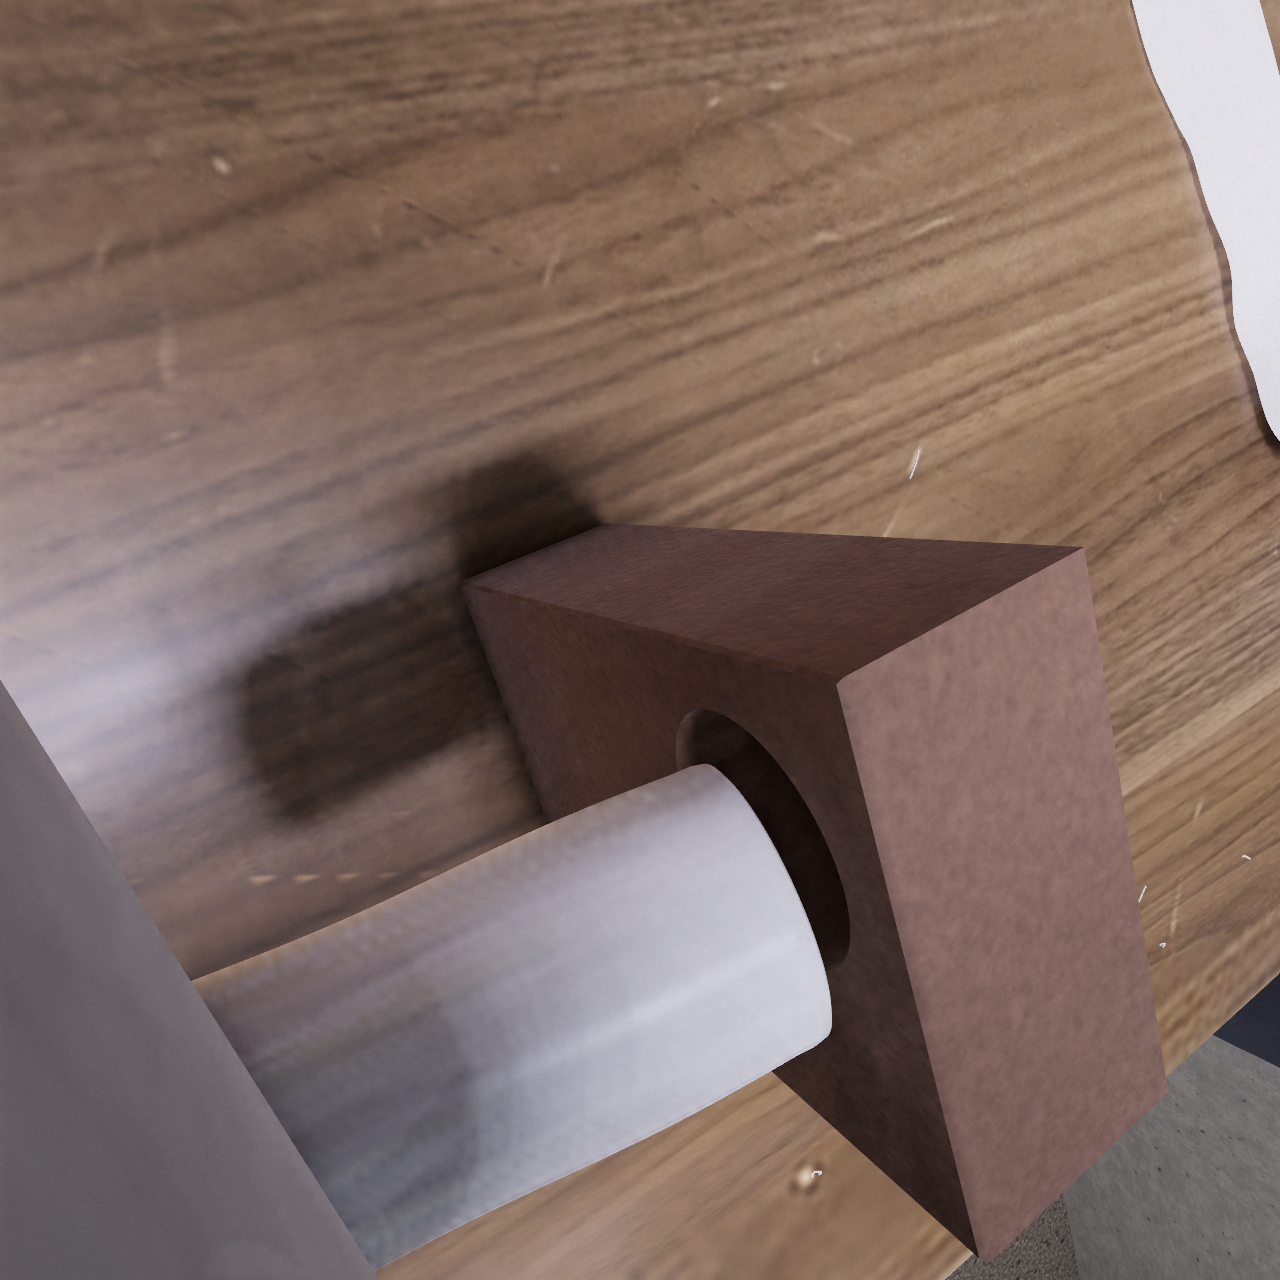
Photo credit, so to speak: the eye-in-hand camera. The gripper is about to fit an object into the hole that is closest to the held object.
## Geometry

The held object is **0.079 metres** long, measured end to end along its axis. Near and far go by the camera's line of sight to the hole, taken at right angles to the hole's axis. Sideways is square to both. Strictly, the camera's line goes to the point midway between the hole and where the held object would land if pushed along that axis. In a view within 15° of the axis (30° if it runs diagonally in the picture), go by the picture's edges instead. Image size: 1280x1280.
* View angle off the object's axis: 77°
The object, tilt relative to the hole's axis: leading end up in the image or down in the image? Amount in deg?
Down, 6°
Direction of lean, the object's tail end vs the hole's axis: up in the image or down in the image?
Up
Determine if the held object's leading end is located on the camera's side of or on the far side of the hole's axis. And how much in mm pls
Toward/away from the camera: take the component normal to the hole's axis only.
Camera's side, 3.5 mm
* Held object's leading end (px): [762, 895]
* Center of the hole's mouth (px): [754, 841]
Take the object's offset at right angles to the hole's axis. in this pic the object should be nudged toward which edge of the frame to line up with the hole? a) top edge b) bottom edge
a
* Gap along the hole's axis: 4.0 mm
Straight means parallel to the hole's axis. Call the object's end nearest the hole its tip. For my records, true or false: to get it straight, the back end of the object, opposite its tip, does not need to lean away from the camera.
True
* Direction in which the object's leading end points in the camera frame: [0.91, -0.36, 0.21]
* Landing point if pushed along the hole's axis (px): [791, 877]
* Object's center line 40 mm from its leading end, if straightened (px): [408, 1121]
